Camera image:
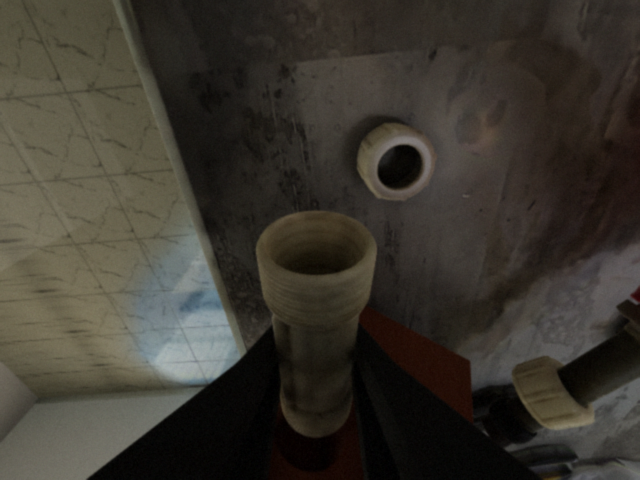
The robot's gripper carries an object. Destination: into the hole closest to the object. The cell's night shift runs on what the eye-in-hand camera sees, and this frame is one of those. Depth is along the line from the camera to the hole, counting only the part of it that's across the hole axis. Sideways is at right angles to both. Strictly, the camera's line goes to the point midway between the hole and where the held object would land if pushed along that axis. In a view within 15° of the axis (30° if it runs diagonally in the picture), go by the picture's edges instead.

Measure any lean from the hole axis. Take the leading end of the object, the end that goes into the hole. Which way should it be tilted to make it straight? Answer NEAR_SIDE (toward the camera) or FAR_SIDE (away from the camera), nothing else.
NEAR_SIDE

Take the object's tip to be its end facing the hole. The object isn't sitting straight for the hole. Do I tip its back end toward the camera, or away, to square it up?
Away

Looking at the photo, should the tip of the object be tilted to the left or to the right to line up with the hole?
To the left.

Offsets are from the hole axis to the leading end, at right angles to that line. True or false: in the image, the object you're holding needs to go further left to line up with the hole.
False

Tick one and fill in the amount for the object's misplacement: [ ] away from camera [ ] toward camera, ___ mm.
Away from camera, 4.4 mm

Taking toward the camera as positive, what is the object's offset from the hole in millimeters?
-4.4 mm

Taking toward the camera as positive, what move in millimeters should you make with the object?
4.4 mm
